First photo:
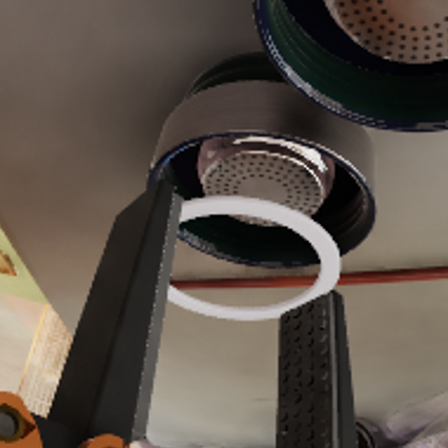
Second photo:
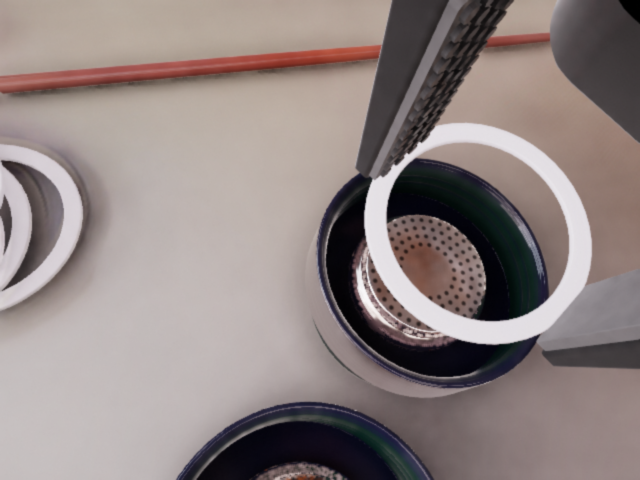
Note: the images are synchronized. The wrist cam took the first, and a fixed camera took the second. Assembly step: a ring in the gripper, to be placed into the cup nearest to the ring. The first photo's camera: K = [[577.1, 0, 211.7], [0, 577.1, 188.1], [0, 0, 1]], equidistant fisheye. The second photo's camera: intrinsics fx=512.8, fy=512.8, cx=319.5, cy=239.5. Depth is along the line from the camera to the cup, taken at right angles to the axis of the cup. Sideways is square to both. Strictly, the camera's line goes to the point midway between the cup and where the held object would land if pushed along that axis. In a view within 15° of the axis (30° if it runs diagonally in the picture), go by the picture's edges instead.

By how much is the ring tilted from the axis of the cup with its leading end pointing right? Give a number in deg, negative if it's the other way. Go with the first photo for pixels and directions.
-4

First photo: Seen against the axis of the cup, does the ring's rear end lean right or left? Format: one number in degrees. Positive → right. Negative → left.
4

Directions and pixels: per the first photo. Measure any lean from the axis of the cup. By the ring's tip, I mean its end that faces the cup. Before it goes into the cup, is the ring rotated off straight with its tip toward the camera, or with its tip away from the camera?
It's rotated with its tip away from the camera.

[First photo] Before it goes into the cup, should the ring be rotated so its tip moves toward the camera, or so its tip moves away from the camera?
It should be rotated so its tip moves toward the camera.

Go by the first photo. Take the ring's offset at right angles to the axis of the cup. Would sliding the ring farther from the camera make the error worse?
Yes
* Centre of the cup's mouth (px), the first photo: [259, 211]
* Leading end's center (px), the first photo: [236, 263]
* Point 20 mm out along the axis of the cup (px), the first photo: [250, 271]
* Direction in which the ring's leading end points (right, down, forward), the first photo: [0.10, -0.74, 0.66]
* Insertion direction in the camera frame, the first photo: [0.17, -0.79, 0.58]
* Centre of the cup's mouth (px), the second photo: [436, 262]
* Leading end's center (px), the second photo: [477, 227]
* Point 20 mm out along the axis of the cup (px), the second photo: [469, 232]
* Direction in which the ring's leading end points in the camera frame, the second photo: [-0.11, 0.32, 0.94]
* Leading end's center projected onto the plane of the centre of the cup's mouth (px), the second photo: [451, 251]
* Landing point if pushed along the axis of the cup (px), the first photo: [244, 217]
